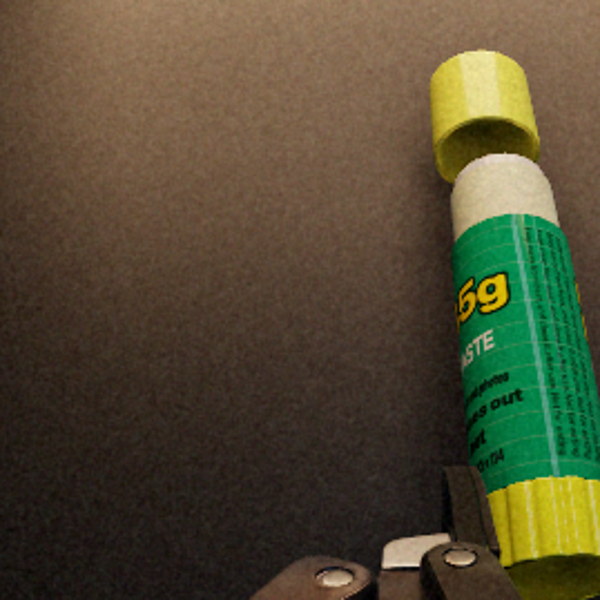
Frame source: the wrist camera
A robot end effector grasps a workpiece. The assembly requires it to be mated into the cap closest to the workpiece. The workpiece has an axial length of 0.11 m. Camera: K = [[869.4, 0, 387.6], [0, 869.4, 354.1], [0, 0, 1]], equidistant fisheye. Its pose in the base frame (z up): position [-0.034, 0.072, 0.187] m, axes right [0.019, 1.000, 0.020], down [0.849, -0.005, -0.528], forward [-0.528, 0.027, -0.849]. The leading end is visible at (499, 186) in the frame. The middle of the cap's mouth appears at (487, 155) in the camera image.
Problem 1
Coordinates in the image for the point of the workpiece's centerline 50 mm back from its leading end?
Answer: (522, 336)
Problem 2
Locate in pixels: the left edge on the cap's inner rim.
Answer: (438, 162)
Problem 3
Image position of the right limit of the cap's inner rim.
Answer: (536, 149)
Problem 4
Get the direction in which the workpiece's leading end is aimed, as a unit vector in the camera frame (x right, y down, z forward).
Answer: [-0.03, -0.82, 0.58]
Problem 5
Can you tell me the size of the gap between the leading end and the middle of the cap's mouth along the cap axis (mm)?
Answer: 14.2 mm
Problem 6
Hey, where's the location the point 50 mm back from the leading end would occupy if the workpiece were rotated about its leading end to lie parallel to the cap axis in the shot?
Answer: (519, 344)
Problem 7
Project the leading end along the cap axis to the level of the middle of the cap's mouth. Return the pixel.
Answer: (494, 149)
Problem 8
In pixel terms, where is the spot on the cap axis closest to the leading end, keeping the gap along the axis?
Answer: (492, 193)
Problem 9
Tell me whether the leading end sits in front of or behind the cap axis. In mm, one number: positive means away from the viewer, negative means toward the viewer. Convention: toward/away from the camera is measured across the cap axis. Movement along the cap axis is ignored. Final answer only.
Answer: -2.3
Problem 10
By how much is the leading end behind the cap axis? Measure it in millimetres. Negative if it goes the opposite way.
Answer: -2.3
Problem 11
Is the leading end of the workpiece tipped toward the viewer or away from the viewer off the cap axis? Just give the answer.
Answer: Away
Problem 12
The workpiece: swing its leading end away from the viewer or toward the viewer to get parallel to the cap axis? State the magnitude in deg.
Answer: Toward, 3.3°
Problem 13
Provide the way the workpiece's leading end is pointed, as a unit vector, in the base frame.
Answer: [-1.00, -0.01, -0.06]
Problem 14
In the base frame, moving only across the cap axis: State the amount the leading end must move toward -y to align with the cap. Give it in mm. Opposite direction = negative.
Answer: 1.7
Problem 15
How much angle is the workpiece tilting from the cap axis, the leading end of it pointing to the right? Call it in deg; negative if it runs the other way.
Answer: -1.0
